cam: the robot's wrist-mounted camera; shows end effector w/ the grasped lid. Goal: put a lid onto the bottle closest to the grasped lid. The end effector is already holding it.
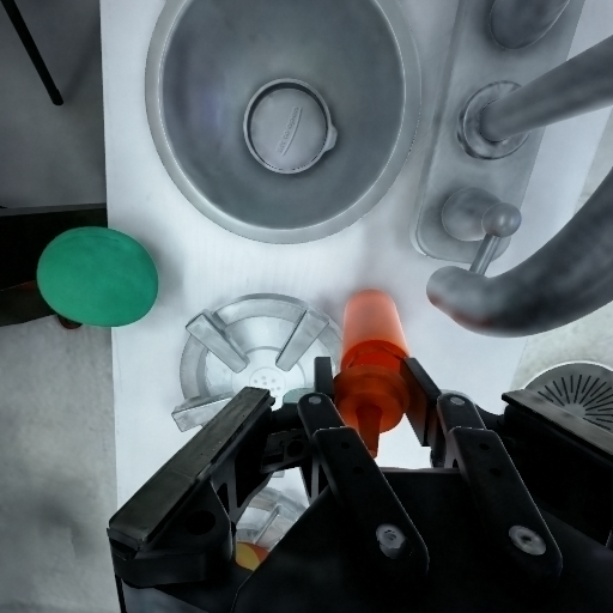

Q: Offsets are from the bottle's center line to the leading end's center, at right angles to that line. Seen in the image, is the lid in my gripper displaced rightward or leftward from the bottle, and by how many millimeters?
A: Leftward, 5.3 mm

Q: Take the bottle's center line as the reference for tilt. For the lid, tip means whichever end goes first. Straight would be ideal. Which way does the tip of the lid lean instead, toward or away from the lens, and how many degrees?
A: Toward the lens, 15.0°

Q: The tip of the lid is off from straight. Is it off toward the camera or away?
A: toward

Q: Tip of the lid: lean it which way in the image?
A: Left
